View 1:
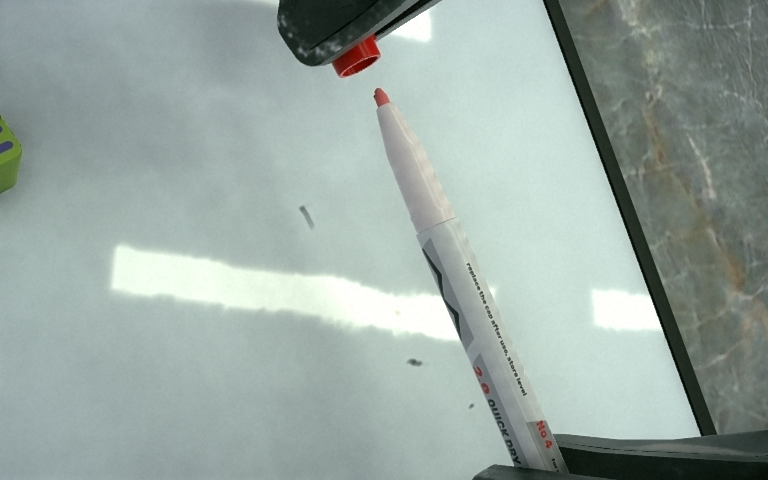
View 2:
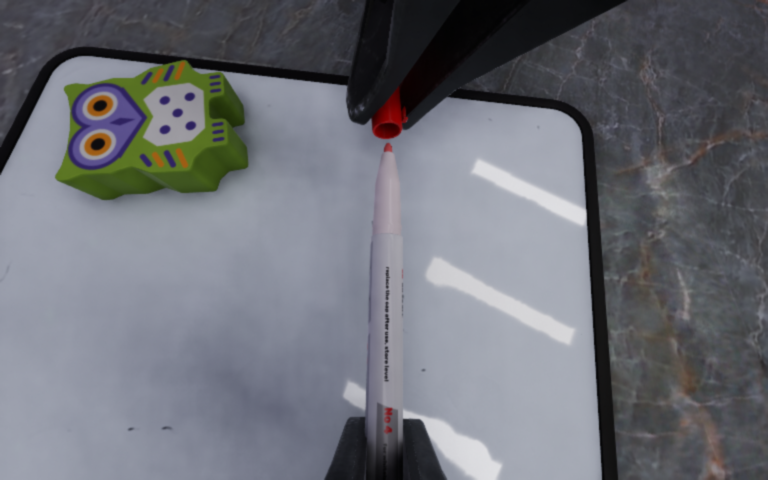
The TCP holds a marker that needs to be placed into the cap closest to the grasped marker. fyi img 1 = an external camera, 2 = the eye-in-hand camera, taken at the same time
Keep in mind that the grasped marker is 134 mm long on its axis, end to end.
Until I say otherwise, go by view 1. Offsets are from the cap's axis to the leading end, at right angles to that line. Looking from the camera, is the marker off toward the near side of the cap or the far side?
Near side

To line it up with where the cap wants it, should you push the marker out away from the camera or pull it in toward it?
Push out

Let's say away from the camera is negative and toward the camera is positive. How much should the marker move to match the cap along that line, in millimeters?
-2.0 mm

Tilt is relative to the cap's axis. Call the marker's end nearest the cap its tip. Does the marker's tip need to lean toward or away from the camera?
It needs to lean toward the camera.

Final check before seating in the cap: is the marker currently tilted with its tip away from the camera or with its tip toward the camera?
It is tilted with its tip 3° away from the camera.

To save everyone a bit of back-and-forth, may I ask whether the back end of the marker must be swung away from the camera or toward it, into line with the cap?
Away

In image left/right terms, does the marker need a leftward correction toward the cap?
Yes

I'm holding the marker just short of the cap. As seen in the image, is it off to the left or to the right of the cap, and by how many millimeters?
To the right, 1.1 mm

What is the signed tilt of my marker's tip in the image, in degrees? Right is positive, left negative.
4°
